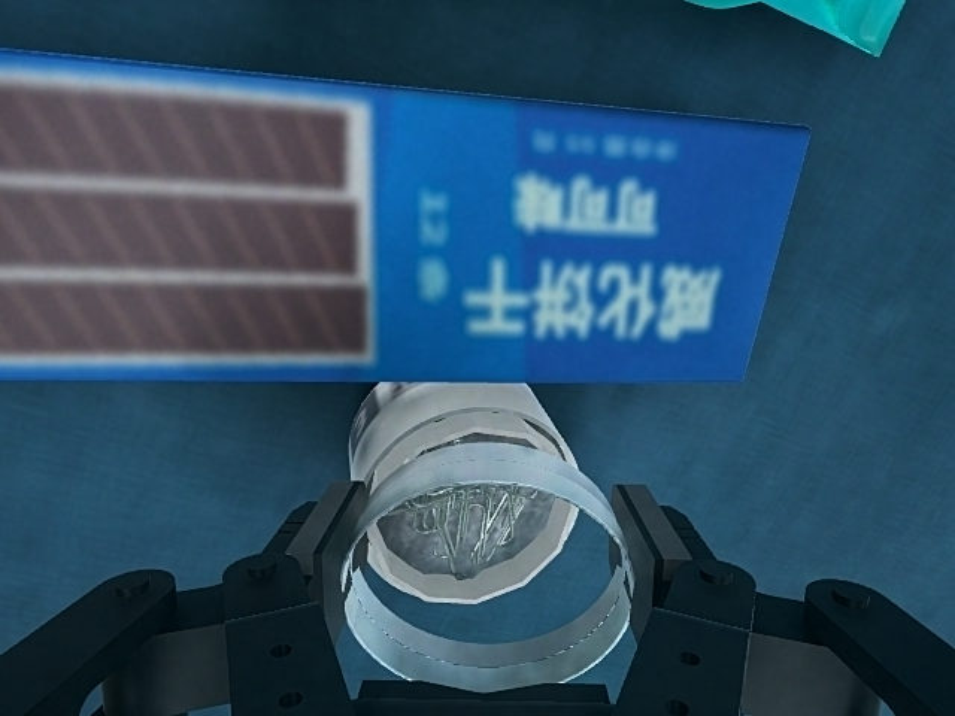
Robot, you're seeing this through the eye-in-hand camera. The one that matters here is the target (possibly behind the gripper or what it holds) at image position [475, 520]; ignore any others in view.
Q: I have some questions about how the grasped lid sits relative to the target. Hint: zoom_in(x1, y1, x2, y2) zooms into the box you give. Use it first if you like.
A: zoom_in(260, 256, 720, 716)
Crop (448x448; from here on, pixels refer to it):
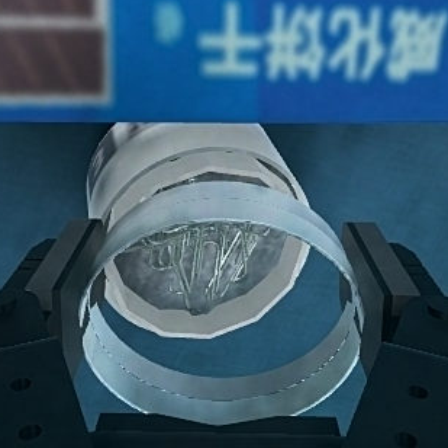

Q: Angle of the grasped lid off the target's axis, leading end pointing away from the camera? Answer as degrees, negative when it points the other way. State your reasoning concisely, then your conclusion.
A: Leading end at x=221, y=288
10 mm back along its center line: x=220, y=322
If it were straight, that would be at x=231, y=319
The difference has a component of 0.2 px away from the camera
At about 3.66 px/mm, that's 0.2 / 3.66 = 0.1 mm
Its tail end leans asin(0.1 / 10) = 1° that way, so its leading end points toward the camera
So: -1

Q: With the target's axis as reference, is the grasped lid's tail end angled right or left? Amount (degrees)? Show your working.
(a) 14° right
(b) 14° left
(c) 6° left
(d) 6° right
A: Leading end at x=221, y=288
10 mm back along its center line: x=220, y=322
If it were straight, that would be at x=231, y=319
The difference has a component of 11.5 px left
At about 4.83 px/mm, that's 11.5 / 4.83 = 2.4 mm
Its tail end leans asin(2.4 / 10) = 14° that way, so its leading end points right
So: b

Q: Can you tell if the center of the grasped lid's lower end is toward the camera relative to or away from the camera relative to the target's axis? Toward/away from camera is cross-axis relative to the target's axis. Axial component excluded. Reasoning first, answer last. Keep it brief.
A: Leading end at x=221, y=288, target at x=209, y=257
Gap along the axis ≈ 14.8 mm
Pushed straight on, it lands at x=207, y=248
Its miss has a component of 9.2 px toward the camera
Scale that way ≈ 3.32 px/mm
Offset = 9.2 / 3.32 = 2.8 mm
So: toward

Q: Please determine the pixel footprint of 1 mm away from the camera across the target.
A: 3.3

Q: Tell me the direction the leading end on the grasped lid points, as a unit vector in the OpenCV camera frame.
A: [0.02, -0.45, 0.89]

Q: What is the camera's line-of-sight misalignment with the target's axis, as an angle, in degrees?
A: 38
